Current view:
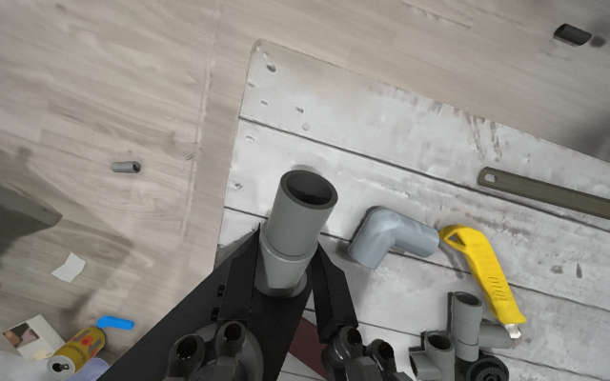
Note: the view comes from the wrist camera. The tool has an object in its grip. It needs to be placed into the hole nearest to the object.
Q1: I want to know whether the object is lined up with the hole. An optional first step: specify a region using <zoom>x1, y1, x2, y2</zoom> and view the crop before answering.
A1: <zoom>140, 120, 390, 370</zoom>
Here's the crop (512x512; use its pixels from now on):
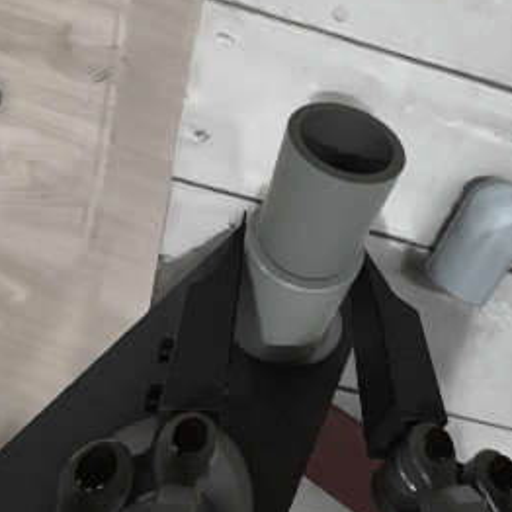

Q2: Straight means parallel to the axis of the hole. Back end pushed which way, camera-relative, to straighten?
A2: Away from the camera.

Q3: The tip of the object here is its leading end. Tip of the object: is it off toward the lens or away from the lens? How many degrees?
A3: Away from the lens, 12°

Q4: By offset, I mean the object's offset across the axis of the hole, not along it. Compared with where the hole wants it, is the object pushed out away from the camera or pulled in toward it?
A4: Pulled in

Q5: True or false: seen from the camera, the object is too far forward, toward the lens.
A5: True

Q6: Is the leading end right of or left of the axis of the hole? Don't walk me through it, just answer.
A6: left

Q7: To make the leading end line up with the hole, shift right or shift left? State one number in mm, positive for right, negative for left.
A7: 3.1

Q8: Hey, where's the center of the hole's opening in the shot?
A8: (286, 312)

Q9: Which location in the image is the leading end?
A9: (277, 310)

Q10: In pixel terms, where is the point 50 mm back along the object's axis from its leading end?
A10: (316, 215)

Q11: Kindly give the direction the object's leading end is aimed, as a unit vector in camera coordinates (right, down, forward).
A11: [-0.30, 0.74, 0.60]

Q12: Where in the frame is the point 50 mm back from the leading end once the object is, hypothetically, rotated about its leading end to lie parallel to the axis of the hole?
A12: (317, 190)

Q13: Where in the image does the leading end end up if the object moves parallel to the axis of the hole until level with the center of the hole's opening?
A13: (273, 321)
